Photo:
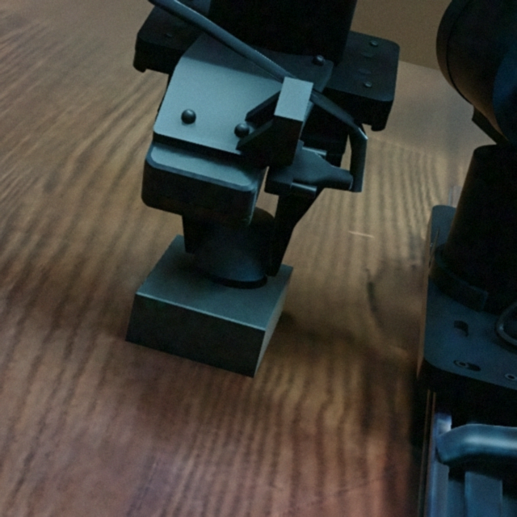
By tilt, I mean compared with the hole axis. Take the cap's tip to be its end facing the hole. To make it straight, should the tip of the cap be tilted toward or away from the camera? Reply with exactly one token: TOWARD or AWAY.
AWAY
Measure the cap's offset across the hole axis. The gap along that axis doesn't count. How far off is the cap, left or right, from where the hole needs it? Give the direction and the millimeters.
2 mm left
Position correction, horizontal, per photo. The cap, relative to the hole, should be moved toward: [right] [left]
Right
